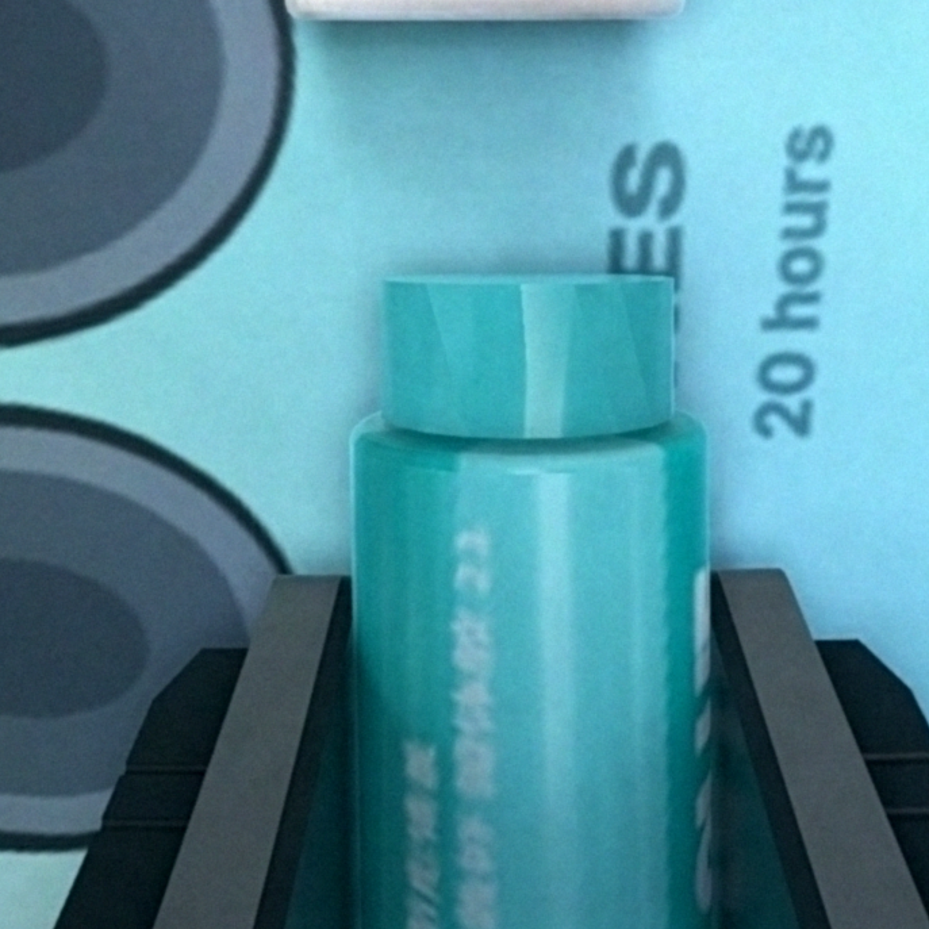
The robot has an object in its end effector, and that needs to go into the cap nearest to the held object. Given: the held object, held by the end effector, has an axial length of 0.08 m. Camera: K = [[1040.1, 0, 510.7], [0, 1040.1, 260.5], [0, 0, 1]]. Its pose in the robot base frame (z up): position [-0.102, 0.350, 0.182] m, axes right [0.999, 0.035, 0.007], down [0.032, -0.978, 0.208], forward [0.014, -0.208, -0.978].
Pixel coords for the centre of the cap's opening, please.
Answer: (485, 18)

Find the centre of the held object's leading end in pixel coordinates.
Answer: (526, 276)

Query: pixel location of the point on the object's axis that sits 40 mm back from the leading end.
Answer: (532, 826)

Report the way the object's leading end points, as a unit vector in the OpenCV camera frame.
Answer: [-0.01, -1.00, -0.03]

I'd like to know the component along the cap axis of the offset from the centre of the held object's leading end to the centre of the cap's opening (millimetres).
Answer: 18 mm

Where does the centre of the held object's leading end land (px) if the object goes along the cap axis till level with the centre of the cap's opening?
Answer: (526, 18)

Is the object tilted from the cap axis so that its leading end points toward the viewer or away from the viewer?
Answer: Away

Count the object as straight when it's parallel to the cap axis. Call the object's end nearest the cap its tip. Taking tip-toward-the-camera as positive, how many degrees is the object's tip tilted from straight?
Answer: -11.9 degrees

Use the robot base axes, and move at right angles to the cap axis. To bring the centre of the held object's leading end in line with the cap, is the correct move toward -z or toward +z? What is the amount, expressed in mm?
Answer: Unclear from this view: probably between 9 mm -z and 12 mm +z. I'd look again from closer, or from another side.

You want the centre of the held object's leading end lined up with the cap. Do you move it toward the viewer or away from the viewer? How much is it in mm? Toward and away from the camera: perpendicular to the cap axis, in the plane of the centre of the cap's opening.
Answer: Hard to tell from this view: probably between 8 mm toward and 11 mm away. I'd look again from closer, or from another side.

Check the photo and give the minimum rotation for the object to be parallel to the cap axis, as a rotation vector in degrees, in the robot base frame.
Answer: [12, 0, 0]

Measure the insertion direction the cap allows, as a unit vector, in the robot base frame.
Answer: [-0.04, 1.00, 0.02]

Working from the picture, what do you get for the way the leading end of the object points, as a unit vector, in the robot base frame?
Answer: [-0.05, 0.98, -0.18]
